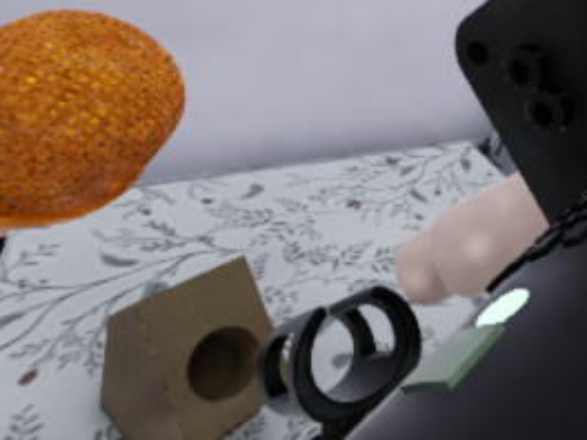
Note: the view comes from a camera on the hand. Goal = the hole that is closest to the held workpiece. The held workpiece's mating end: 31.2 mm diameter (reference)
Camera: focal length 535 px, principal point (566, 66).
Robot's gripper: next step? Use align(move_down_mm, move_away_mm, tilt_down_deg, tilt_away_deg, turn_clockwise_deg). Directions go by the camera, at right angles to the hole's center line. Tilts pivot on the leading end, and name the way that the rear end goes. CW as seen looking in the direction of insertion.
align(10.8, 16.3, 3, -6, 0)
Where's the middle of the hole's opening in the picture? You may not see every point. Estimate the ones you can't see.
(225, 362)
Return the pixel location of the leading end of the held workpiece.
(421, 269)
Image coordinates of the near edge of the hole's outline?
(187, 376)
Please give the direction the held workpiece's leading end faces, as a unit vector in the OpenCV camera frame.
[-0.81, 0.45, 0.39]
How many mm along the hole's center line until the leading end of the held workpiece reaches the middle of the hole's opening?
Unclear from this far: about 162 to 201 mm. A closer look would settle it.
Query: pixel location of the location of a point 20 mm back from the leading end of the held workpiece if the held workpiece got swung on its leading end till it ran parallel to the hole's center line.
(459, 255)
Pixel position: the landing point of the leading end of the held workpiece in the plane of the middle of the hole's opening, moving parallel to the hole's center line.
(189, 352)
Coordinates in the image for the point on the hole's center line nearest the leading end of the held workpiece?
(462, 288)
